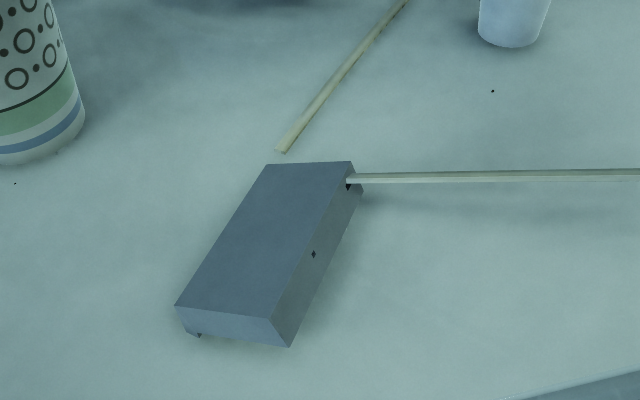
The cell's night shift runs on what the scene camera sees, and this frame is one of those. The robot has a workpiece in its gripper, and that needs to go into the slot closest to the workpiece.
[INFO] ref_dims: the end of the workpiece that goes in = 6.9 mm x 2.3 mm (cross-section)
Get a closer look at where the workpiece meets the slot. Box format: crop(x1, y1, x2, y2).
crop(320, 120, 420, 220)
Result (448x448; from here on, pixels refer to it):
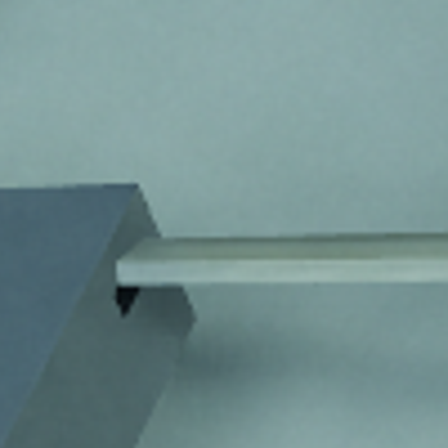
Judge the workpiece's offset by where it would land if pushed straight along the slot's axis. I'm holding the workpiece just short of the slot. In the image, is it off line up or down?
up
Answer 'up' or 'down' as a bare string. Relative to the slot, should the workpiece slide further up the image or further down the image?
down
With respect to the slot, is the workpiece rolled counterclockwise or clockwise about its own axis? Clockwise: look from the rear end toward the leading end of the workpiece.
Clockwise
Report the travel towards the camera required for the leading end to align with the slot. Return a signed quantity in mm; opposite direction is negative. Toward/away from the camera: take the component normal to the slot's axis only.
-3.5
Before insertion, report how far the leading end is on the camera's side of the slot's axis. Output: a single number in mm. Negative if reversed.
3.5
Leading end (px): (132, 261)
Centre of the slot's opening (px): (133, 279)
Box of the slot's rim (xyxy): [113, 239, 152, 319]
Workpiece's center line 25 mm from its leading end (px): (382, 259)
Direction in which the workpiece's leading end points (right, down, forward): [-0.85, -0.01, 0.53]
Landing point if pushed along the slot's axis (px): (115, 261)
